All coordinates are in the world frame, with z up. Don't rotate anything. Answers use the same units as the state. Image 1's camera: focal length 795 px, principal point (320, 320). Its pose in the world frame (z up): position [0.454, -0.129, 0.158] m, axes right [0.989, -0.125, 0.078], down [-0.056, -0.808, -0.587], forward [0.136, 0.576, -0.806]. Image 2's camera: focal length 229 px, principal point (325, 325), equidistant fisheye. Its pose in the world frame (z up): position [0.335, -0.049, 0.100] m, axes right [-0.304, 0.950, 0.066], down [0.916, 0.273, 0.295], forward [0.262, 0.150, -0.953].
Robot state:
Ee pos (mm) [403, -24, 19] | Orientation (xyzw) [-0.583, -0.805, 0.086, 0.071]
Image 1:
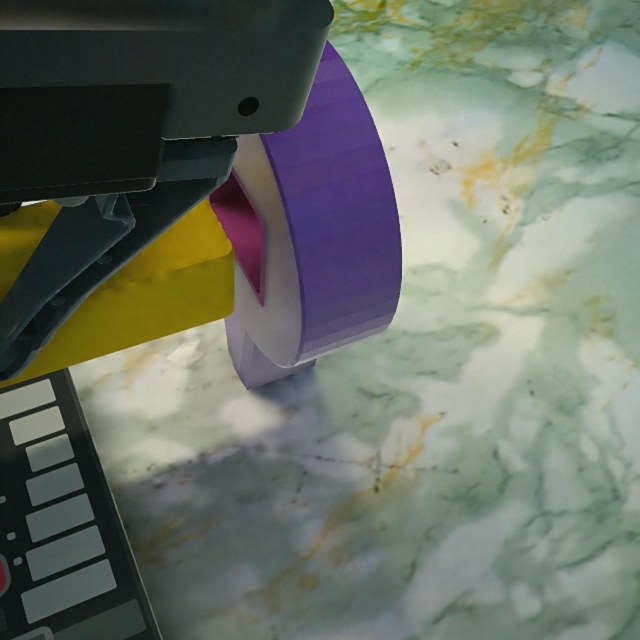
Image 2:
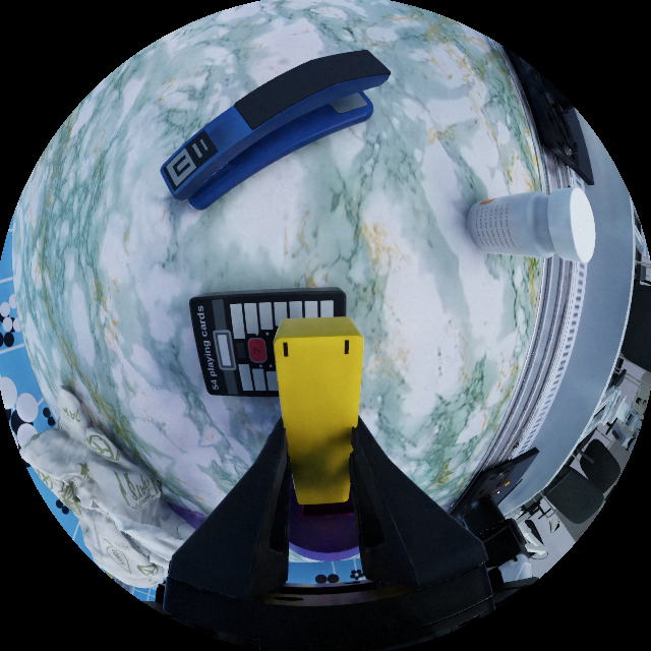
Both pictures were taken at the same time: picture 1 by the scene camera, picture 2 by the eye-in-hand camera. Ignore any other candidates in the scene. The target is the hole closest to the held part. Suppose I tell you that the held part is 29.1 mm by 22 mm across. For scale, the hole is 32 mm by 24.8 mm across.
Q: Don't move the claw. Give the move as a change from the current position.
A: [0, 0, 0]
